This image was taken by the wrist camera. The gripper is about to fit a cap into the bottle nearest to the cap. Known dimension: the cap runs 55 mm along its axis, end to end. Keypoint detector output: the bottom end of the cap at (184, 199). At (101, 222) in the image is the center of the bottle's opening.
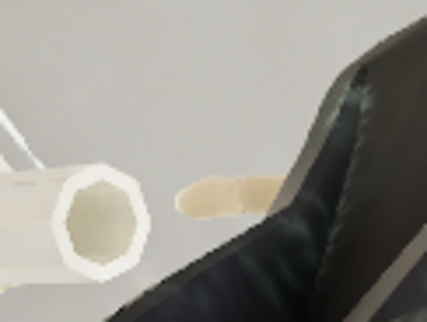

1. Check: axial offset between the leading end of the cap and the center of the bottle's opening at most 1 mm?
No
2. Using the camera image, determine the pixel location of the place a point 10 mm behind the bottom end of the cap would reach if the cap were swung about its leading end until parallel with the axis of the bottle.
(253, 195)
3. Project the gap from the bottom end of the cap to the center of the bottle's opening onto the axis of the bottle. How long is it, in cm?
0.84 cm
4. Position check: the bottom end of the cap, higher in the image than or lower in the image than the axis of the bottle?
Higher
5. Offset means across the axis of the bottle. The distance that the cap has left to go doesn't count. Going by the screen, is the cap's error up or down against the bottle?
The error is up on the screen.
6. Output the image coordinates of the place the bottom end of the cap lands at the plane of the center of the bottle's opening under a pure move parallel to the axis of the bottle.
(130, 203)
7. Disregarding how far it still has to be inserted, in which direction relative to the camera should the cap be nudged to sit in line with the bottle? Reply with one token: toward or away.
toward
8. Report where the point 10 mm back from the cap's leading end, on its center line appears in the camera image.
(250, 195)
